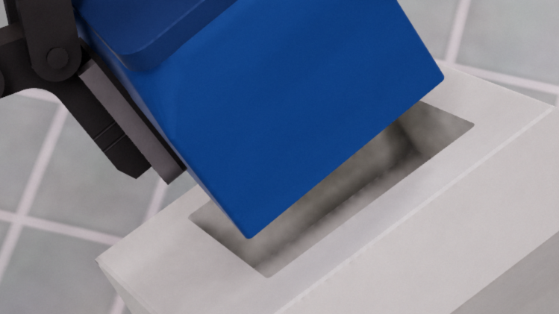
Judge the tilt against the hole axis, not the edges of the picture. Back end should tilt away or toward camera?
away
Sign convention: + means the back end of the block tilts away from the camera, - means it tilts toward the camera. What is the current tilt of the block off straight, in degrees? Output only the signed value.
-18
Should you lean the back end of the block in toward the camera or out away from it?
away
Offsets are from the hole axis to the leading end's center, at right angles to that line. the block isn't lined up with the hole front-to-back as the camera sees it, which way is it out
forward, toward the camera
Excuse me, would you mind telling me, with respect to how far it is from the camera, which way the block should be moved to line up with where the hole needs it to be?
Farther from the camera
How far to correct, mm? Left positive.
2.1 mm
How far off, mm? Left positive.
-2.1 mm
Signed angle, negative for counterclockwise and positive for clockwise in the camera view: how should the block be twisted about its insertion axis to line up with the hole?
-4°
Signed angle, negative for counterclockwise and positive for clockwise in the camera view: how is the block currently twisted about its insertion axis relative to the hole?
4°
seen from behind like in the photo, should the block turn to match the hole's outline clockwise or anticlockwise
anticlockwise
